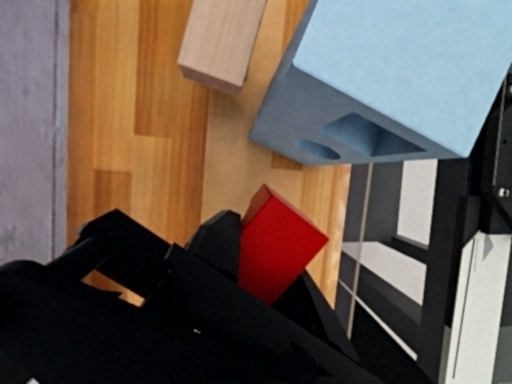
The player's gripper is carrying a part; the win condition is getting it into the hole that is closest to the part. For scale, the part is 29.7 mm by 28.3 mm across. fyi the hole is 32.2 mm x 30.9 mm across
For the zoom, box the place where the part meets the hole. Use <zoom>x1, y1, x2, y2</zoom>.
<zoom>202, 30, 512, 340</zoom>
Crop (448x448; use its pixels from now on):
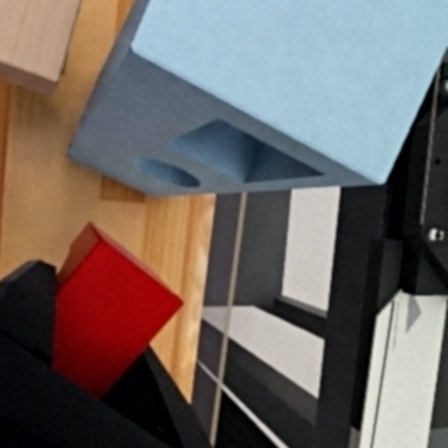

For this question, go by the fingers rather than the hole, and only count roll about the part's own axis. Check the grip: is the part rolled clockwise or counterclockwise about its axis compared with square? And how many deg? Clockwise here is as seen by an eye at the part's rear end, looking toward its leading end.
clockwise, 1°
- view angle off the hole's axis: 70°
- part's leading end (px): (132,256)
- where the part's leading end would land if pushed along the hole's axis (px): (182,140)

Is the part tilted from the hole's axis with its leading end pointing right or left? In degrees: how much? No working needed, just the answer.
right, 17°

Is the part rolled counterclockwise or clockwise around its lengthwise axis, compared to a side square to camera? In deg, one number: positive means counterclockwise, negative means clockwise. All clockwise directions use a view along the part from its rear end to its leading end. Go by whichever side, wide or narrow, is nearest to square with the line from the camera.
-21
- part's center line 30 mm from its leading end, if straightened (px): (94,346)
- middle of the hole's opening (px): (233,157)
